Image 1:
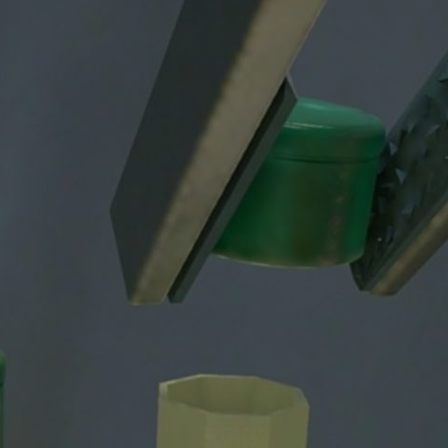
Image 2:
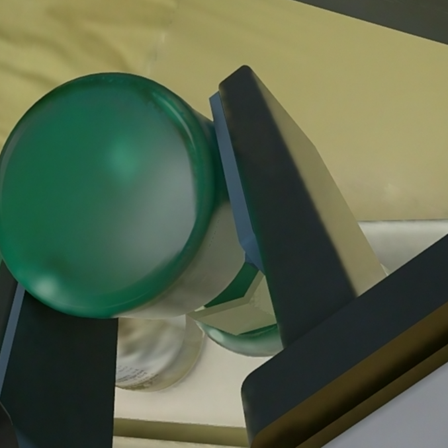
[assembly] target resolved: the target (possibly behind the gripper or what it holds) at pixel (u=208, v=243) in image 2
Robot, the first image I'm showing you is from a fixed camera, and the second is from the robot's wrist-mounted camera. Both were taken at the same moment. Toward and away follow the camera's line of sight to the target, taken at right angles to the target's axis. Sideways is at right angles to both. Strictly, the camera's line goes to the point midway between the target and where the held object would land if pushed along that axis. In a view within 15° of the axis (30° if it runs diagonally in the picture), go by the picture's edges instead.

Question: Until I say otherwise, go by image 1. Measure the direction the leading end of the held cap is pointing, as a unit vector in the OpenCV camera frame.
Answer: [-0.13, 0.92, 0.37]
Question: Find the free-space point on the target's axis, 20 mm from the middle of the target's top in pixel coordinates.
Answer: [239, 287]
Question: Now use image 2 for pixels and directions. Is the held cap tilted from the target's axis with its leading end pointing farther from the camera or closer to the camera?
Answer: farther
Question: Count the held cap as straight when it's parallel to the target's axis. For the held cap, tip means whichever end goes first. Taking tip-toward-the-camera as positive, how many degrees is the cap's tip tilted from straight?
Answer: -8 degrees
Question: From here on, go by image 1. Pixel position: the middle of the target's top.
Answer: [232, 393]
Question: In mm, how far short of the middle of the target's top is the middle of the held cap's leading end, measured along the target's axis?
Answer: 29.2 mm
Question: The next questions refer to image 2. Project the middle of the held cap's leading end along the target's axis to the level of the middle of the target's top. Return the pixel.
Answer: [229, 251]
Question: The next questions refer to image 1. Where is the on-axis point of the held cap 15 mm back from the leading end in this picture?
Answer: [277, 154]
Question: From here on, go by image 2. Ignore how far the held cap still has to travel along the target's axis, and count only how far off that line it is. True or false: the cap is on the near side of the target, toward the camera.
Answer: True
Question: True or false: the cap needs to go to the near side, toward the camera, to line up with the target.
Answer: False
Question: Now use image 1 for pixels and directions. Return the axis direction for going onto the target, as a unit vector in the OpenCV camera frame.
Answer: [-0.06, 0.97, 0.24]
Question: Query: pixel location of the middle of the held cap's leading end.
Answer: [266, 239]
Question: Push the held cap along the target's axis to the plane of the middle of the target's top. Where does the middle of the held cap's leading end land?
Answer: [256, 398]
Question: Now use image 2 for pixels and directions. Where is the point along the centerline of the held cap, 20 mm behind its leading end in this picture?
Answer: [102, 192]
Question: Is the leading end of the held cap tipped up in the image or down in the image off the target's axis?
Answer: up
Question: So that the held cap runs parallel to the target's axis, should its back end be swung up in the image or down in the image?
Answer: up
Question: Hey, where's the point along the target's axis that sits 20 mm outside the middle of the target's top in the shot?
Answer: [159, 217]
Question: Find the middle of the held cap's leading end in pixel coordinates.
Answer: [157, 211]
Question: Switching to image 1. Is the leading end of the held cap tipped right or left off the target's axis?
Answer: left
